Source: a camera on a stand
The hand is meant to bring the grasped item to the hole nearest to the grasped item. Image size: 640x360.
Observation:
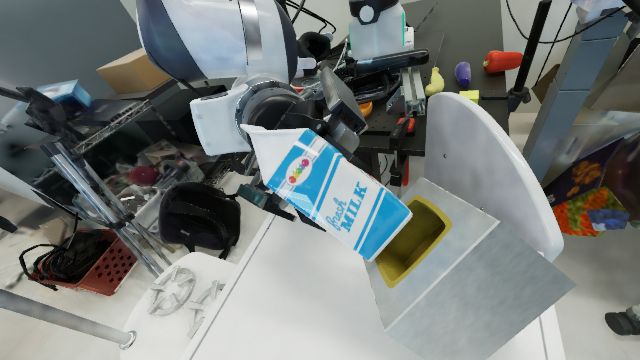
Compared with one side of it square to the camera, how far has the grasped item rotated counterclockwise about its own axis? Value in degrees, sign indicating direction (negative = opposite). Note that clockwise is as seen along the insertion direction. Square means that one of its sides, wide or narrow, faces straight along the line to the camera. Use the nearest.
-10

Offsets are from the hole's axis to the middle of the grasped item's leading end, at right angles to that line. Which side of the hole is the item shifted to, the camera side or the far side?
The far side, 20 mm.

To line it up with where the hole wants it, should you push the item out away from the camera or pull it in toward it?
Pull in

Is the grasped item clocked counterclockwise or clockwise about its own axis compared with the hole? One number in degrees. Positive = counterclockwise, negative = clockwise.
2

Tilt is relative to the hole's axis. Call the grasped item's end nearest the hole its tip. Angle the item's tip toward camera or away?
away

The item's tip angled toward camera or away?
toward

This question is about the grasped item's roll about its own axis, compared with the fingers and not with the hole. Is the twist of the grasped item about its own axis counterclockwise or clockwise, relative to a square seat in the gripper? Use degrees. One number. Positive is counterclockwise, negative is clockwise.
-1

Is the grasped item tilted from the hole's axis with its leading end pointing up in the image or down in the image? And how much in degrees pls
Down, 1 degree
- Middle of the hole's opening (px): [404, 236]
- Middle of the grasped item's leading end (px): [385, 227]
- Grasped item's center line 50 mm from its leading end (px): [324, 181]
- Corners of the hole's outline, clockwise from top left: [415, 196], [451, 225], [390, 287], [372, 243]
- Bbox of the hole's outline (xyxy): [372, 196, 451, 287]
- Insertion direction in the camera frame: [0.79, 0.59, 0.14]
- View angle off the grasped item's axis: 67 degrees
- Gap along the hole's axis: 2 mm
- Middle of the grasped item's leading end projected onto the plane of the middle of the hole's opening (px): [388, 229]
